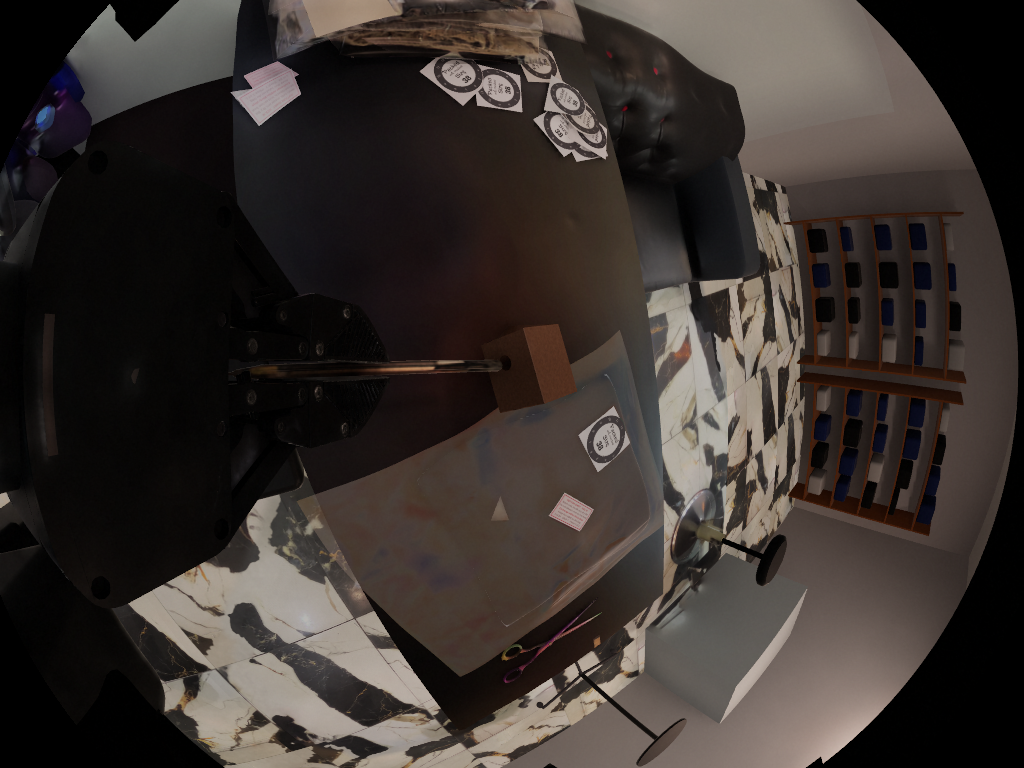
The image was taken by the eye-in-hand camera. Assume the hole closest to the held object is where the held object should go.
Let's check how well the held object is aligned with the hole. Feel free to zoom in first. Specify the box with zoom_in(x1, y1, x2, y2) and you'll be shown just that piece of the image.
zoom_in(450, 320, 550, 420)
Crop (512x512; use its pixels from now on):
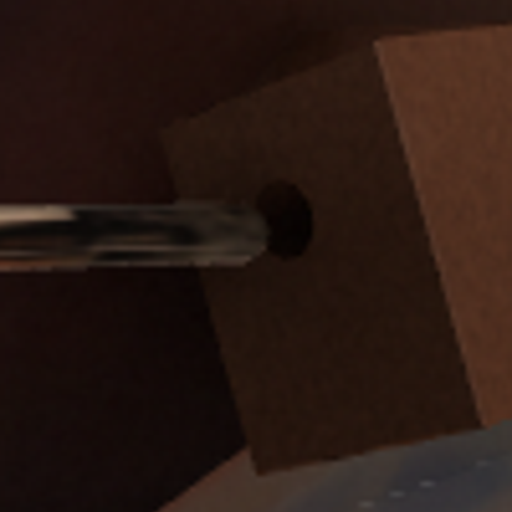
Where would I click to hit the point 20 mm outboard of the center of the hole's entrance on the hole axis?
(181, 241)
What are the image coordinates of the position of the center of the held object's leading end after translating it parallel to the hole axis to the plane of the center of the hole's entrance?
(297, 223)
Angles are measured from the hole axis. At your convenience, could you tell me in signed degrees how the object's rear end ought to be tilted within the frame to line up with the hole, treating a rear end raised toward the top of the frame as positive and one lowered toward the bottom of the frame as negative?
-9°
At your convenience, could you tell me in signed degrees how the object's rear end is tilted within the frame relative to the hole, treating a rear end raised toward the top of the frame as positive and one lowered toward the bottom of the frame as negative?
+9°
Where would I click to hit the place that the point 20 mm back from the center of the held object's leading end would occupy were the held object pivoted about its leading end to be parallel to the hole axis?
(149, 256)
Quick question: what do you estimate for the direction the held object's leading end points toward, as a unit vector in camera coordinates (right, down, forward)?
[0.76, -0.05, 0.65]
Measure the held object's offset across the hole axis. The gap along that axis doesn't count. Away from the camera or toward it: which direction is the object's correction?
Away from the camera.
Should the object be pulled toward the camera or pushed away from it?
pushed
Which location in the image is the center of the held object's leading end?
(256, 232)
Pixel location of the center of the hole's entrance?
(283, 219)
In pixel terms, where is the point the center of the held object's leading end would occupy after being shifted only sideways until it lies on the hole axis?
(241, 228)
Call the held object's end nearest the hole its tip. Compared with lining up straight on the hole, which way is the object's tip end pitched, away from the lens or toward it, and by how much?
Toward the lens, 7°
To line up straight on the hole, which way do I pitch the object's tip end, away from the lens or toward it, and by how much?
Away from the lens, 7°
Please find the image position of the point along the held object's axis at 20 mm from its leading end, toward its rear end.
(132, 235)
